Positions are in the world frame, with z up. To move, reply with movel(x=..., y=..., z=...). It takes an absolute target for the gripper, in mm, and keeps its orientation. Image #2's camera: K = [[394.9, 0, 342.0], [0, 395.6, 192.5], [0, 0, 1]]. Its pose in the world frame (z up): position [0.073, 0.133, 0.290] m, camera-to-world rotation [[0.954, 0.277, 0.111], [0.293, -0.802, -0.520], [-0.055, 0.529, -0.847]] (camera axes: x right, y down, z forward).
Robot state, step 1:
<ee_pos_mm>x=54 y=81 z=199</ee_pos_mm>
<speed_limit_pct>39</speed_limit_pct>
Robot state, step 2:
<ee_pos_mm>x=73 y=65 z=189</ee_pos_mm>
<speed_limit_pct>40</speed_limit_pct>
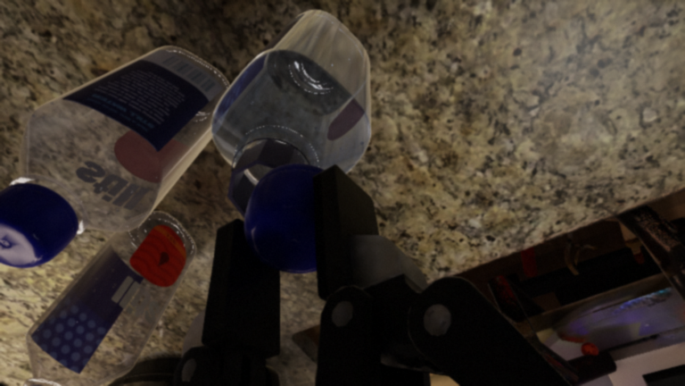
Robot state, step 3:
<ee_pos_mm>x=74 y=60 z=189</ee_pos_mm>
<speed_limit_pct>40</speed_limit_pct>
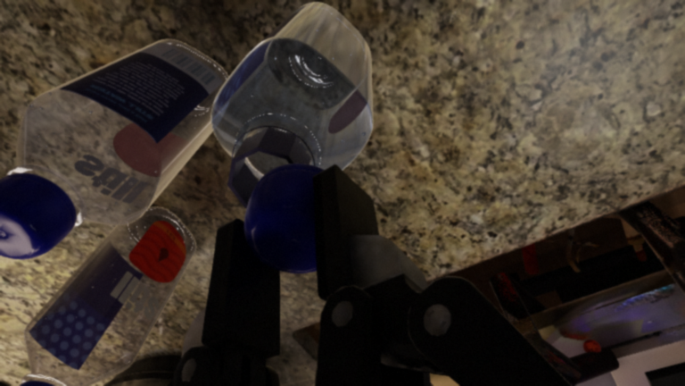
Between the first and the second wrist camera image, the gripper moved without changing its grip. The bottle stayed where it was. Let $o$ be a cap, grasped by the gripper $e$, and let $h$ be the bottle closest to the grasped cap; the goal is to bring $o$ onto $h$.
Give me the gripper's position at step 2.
x=73 y=65 z=189
